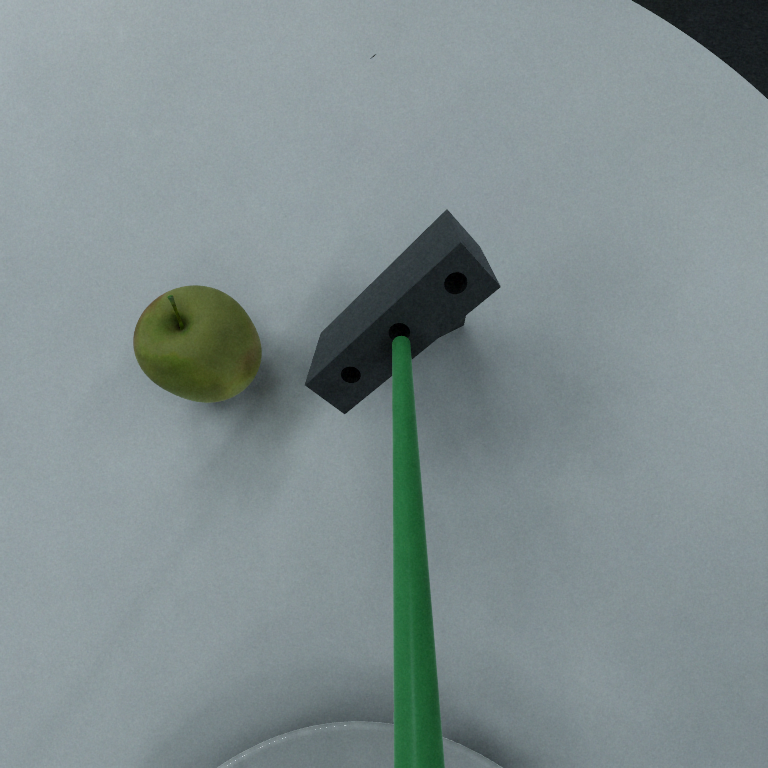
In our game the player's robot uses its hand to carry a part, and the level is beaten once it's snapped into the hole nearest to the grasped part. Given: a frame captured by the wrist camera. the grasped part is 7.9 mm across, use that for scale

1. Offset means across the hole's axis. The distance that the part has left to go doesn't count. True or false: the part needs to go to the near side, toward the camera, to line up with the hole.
True
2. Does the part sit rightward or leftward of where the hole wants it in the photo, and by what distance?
Rightward, 1 mm
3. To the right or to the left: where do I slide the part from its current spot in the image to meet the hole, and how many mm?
To the left, 1 mm
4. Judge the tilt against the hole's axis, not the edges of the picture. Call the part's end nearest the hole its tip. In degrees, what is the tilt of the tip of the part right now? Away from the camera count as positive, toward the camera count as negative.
+2°
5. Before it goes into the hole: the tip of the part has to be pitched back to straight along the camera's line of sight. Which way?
Toward the lens
